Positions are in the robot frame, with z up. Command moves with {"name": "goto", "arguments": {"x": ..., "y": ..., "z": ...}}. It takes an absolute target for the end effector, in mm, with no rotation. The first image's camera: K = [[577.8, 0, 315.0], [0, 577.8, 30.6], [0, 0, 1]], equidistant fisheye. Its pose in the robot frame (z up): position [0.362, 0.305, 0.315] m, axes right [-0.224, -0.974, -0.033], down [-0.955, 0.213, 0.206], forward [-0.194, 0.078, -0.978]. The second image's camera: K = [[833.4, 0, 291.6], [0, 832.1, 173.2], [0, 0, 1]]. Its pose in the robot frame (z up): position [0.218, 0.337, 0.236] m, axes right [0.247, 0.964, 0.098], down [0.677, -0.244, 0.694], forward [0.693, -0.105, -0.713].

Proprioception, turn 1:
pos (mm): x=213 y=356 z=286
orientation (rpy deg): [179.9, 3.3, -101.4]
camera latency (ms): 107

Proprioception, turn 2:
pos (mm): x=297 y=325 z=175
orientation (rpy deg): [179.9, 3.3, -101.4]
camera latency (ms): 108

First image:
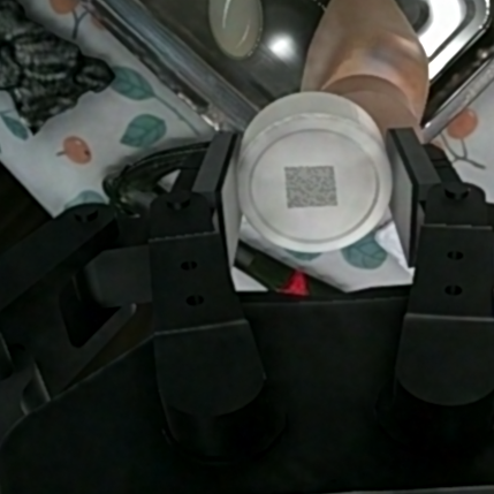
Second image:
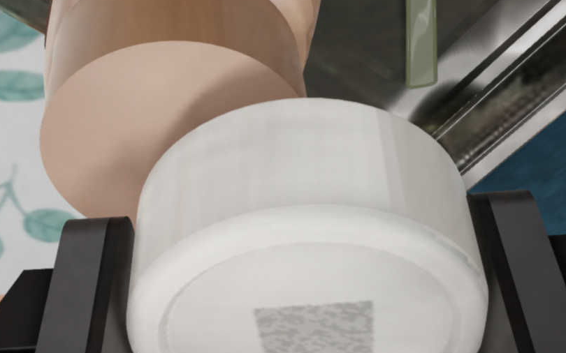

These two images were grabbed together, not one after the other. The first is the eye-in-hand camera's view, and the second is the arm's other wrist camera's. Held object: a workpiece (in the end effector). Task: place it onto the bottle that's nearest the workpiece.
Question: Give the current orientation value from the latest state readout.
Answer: [179.9, 3.3, -101.4]
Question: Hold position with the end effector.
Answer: {"name": "goto", "arguments": {"x": 297, "y": 325, "z": 175}}
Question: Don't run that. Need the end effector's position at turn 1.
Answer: x=213 y=356 z=286
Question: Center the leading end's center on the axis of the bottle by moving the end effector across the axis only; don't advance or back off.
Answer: {"name": "goto", "arguments": {"x": 292, "y": 310, "z": 175}}
